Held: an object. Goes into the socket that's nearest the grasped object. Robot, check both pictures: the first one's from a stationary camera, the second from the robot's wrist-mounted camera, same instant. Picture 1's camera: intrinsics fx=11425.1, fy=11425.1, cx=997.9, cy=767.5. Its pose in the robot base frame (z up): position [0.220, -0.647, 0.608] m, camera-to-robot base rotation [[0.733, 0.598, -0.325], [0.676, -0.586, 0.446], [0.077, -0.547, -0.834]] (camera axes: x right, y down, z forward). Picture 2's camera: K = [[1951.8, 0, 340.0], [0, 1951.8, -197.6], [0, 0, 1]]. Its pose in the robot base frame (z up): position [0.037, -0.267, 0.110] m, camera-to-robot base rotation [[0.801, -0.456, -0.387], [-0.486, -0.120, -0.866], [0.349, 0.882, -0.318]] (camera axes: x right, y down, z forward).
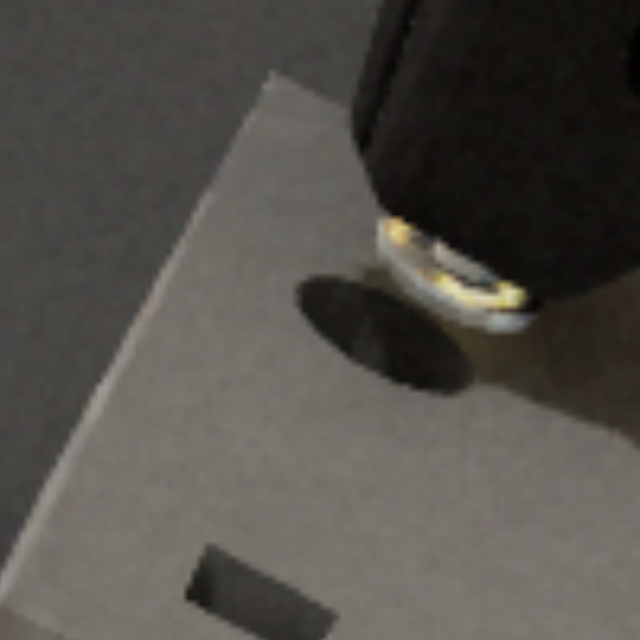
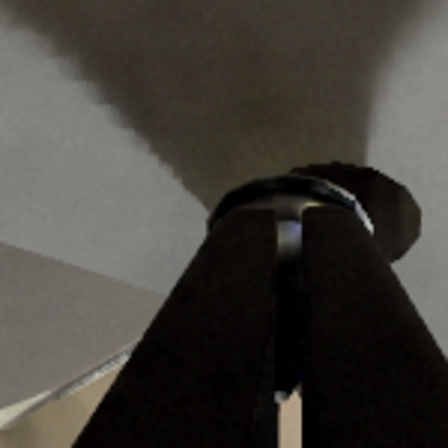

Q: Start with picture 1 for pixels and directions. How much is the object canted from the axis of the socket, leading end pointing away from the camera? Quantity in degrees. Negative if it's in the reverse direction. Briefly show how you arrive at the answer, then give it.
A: If it were straight, the object would be seen about 68° from end-on
It's seen about 68° from end-on
Its back end leans 68 - 68 = 0°
So: 0
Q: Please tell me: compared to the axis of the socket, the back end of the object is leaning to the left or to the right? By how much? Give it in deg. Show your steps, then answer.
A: Leading end at (446, 292)
10 mm back along its center line: (529, 145)
If it were straight, that would be at (529, 145)
The difference has a component of 0.2 px to the right
At about 18.26 px/mm, that's 0.2 / 18.26 = 0.0 mm
Its back end leans asin(0.0 / 10) = 0° that way
So: 0°
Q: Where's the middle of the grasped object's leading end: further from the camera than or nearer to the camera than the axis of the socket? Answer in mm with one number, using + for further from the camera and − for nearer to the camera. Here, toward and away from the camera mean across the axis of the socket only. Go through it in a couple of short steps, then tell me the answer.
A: Picture 1: leading end at (446, 292), socket at (385, 335)
Picture 2: leading end at (290, 215), socket at (334, 221)
Let g be the gap along the axis, d the offset away from picture 1's camera, and s the offset to the right in picture 1
s ≈ 1.7 mm
In picture 1 it looks 3.7 mm out along the axis: 0.92 g + 0.38 d = 3.7
In picture 2 it looks -2.7 mm across the axis (right is positive): -0.89 d + 0.46 s = -2.7
Solving: g = 2.4 mm, d = 3.9 mm
So: 3.9
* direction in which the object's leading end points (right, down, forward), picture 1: [-0.47, 0.79, 0.39]
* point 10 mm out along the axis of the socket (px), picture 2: (330, 355)
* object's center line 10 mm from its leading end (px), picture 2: (283, 354)
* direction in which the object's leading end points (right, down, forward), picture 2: [0.02, -0.62, 0.78]
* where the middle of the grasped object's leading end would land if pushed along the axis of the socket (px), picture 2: (291, 184)
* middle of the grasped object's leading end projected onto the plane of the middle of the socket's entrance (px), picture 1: (426, 327)
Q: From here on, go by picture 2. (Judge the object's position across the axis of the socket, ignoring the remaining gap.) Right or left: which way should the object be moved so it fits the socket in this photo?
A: right
